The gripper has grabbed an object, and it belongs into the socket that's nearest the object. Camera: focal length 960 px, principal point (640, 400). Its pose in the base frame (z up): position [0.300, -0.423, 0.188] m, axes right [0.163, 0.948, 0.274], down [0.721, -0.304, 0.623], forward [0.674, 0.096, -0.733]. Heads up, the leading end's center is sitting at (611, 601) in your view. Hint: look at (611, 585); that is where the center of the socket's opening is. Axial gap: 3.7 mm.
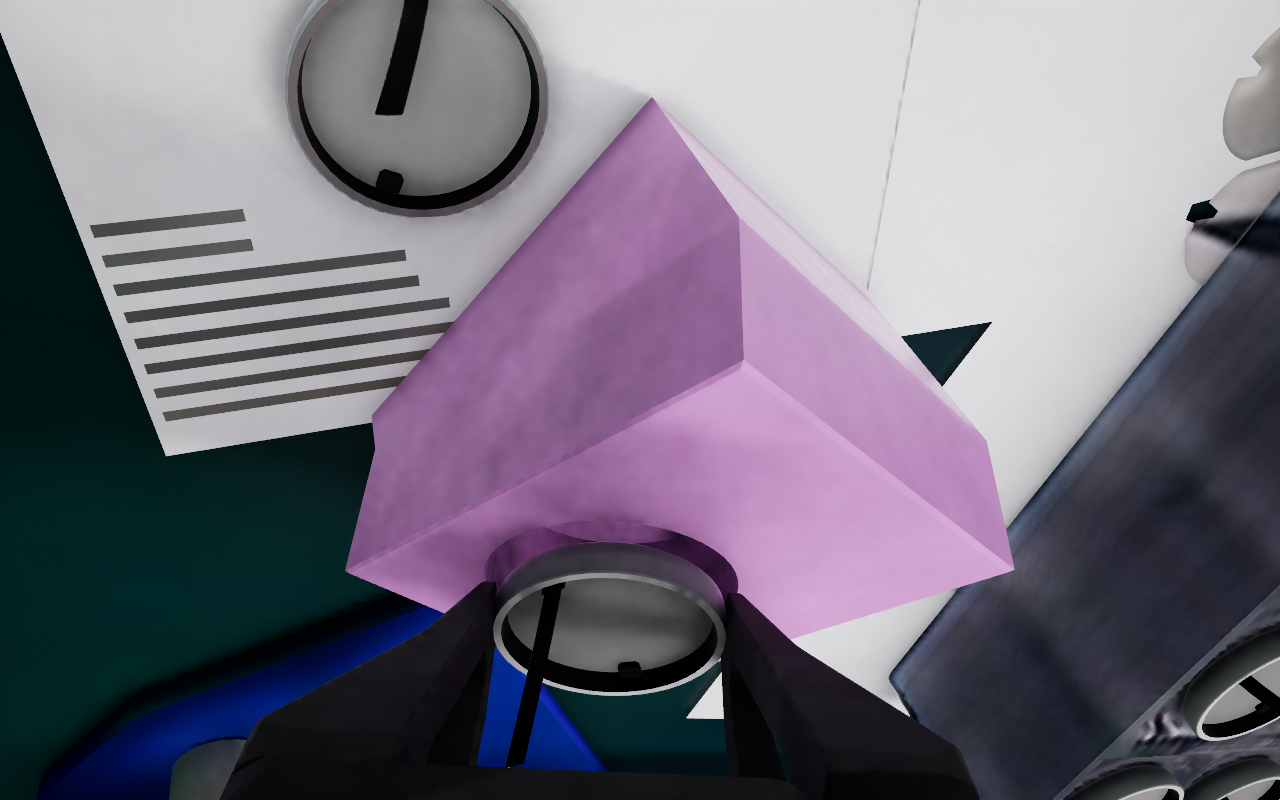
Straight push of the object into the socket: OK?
Not yet. Tilt the object's rear end 7 degrees away from the viewer, pivoting on its leading end. Then slide it straight in.
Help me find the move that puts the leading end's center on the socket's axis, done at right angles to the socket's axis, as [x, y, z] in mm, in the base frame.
[-0.3, -0.2, 0.0]
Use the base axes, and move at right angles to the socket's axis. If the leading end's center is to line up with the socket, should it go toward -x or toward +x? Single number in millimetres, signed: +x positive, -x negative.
0
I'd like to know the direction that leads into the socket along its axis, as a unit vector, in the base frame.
[-0.16, 0.34, -0.93]
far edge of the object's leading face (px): (607, 657)
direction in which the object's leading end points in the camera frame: [0.02, -0.71, 0.70]
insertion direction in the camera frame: [0.04, -0.80, 0.60]
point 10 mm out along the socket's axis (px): (608, 629)
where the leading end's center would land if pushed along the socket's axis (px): (612, 585)
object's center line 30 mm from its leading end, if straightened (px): (602, 746)
